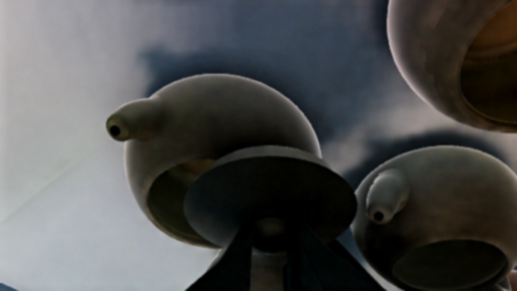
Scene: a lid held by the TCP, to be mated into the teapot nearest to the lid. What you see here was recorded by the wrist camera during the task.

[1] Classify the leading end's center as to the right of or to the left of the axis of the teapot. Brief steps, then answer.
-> Leading end at [269, 192], teapot at [216, 207]
Gap along the axis ≈ 3.7 mm
Pushed straight in, it lands at [270, 184]
Its miss has a component of 51.0 px right
Scale that way ≈ 2.7 px/mm
Offset = 51.0 / 2.7 = 18.9 mm
So: Right
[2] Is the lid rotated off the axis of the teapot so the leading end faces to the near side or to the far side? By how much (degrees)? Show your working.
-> Leading end at [269, 192]
20 mm back along its center line: [270, 243]
If it were straight, that would be at [267, 241]
The difference has a component of 1.7 px to the far side
At about 1.76 px/mm, that's 1.7 / 1.76 = 1.0 mm
Its back end leans asin(1.0 / 20) = 3° that way, so its leading end points to the near side
So: Near side, 3 deg
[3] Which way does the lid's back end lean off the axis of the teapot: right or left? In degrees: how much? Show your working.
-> Leading end at [269, 192]
20 mm back along its center line: [270, 243]
If it were straight, that would be at [267, 241]
The difference has a component of 3.1 px right
At about 3.12 px/mm, that's 3.1 / 3.12 = 1.0 mm
Its back end leans asin(1.0 / 20) = 3° that way, so its leading end points left
So: Right, 3 deg
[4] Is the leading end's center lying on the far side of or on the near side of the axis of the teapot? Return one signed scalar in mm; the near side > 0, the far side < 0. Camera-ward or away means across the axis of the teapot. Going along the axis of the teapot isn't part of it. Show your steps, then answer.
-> Leading end at [269, 192], teapot at [216, 207]
Gap along the axis ≈ 3.7 mm
Pushed straight in, it lands at [270, 184]
Its miss has a component of 28.3 px to the near side
Scale that way ≈ 1.7 px/mm
Offset = 28.3 / 1.7 = 16.6 mm
So: 16.6
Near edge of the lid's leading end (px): [278, 144]
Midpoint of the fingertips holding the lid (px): [269, 235]
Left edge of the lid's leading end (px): [198, 188]
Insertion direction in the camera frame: [0.06, -0.70, 0.71]
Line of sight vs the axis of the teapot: 53 deg
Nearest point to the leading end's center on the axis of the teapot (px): [215, 215]
